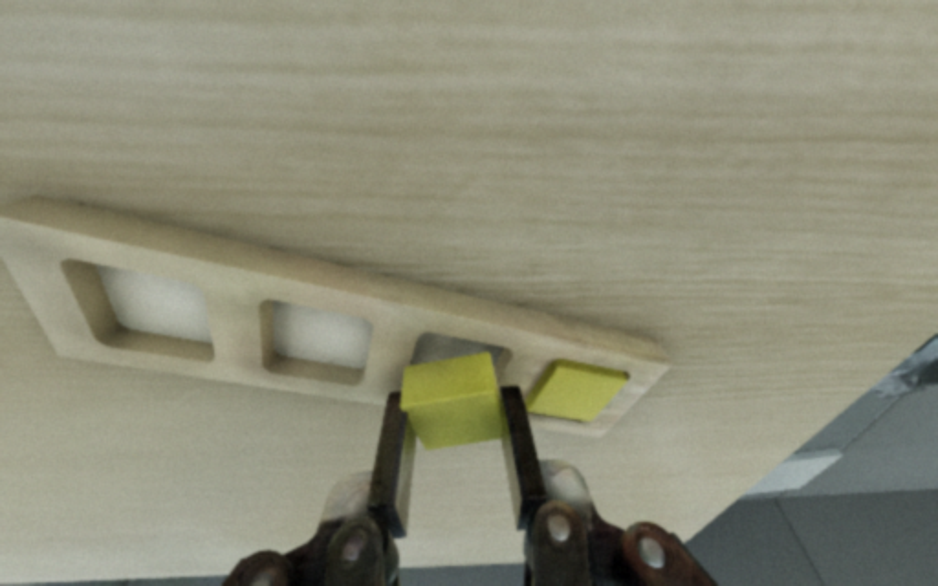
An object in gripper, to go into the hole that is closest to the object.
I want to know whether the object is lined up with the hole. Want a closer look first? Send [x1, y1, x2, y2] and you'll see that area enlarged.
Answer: [340, 310, 540, 510]
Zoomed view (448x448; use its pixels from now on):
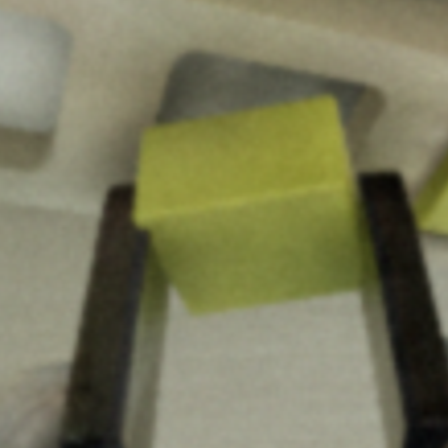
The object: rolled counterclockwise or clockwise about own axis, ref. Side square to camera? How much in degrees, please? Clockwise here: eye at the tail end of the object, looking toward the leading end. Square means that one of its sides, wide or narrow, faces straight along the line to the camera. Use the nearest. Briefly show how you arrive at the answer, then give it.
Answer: Across its leading end, its midline runs from [169, 180] to [347, 150]
Square to the camera, that would run from [166, 169] to [348, 161]
So it's rolled about 11° counterclockwise
Answer: 11° counterclockwise
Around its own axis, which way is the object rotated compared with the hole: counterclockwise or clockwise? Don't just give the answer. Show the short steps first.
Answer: Across its leading end, its midline runs from [169, 180] to [347, 150]
Matched to the hole, that would run from [167, 152] to [342, 177]
So it's rolled about 29° counterclockwise
Answer: Counterclockwise
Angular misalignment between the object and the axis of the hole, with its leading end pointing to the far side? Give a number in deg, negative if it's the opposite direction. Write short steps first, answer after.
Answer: Leading end at [257, 165]
10 mm back along its center line: [259, 219]
If it were straight, that would be at [258, 217]
The difference has a component of 2.1 px to the far side
At about 3.84 px/mm, that's 2.1 / 3.84 = 0.5 mm
Its tail end leans asin(0.5 / 10) = 3° that way, so its leading end points to the near side
Answer: -3
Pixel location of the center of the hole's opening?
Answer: [257, 142]
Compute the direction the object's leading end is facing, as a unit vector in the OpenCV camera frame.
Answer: [-0.06, -0.63, 0.78]
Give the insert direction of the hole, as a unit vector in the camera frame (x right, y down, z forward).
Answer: [-0.04, -0.59, 0.81]
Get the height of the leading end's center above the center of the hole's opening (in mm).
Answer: 3.2
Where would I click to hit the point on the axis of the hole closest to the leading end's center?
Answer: [257, 158]
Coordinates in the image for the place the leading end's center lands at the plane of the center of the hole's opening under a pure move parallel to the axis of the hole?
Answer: [257, 150]
